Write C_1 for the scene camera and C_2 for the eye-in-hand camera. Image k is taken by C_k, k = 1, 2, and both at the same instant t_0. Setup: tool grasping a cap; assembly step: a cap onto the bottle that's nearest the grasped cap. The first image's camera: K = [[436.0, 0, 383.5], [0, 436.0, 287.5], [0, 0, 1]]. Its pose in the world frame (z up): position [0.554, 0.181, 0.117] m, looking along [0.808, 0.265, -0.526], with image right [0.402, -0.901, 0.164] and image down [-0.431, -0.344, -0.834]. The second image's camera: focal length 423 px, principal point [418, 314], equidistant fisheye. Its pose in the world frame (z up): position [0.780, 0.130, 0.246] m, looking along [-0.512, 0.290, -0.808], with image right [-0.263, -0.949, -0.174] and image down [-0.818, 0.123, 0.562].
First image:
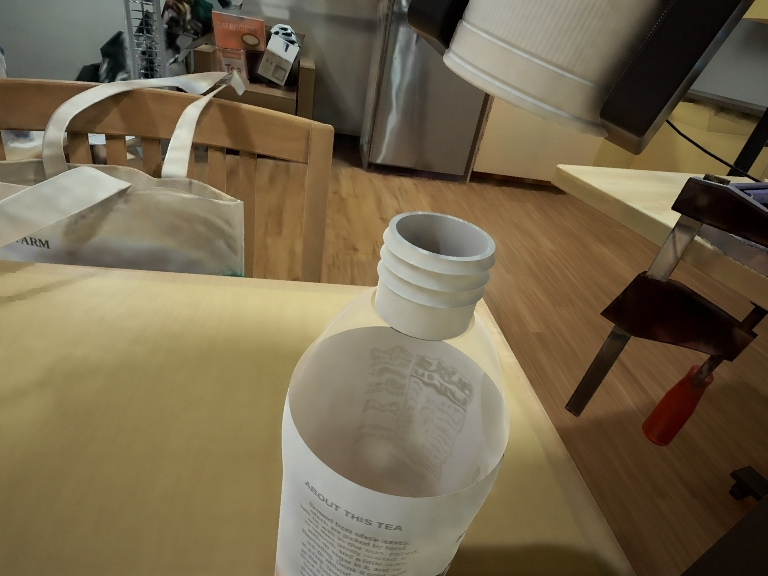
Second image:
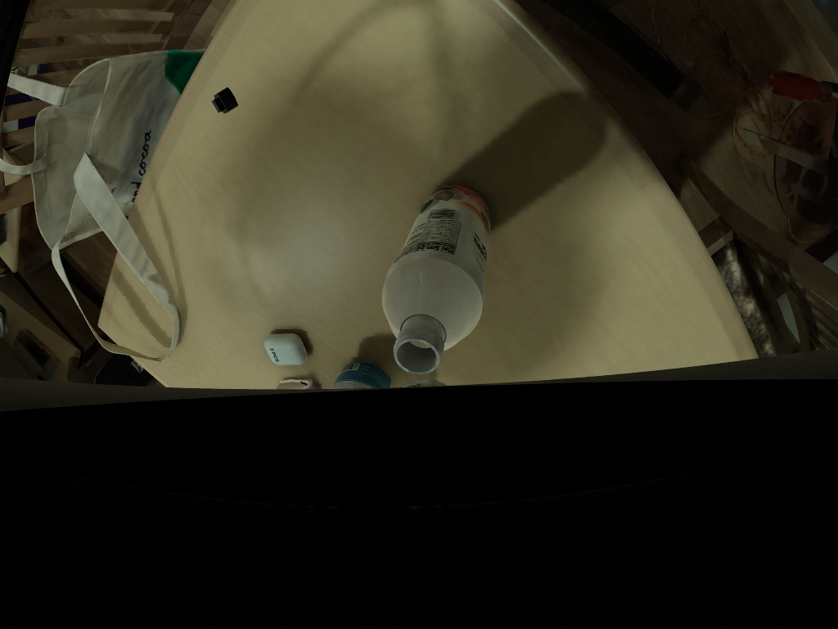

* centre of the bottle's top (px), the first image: [442, 233]
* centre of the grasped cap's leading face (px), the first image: [524, 95]
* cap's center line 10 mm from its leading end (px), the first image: [556, 35]
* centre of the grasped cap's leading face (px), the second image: [424, 404]
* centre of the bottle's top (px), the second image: [416, 357]
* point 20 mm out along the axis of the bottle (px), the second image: [409, 382]
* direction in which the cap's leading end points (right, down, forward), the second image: [-0.02, -0.54, 0.84]
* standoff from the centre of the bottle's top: 32.1 mm
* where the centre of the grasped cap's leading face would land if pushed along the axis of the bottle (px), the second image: [434, 360]
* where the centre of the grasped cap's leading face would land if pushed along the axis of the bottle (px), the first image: [475, 252]
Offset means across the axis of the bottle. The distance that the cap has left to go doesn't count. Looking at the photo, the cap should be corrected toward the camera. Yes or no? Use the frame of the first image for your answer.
No
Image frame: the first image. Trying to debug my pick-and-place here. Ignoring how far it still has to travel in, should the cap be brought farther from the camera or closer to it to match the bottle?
Farther
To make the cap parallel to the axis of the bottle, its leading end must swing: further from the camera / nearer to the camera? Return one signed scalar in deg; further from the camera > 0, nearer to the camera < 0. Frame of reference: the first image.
-2
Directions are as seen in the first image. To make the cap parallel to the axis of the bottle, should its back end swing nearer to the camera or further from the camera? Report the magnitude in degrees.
further, 2°
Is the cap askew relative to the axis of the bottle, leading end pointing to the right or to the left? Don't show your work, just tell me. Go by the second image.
left
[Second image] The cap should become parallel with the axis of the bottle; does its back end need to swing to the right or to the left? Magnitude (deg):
left, 11°
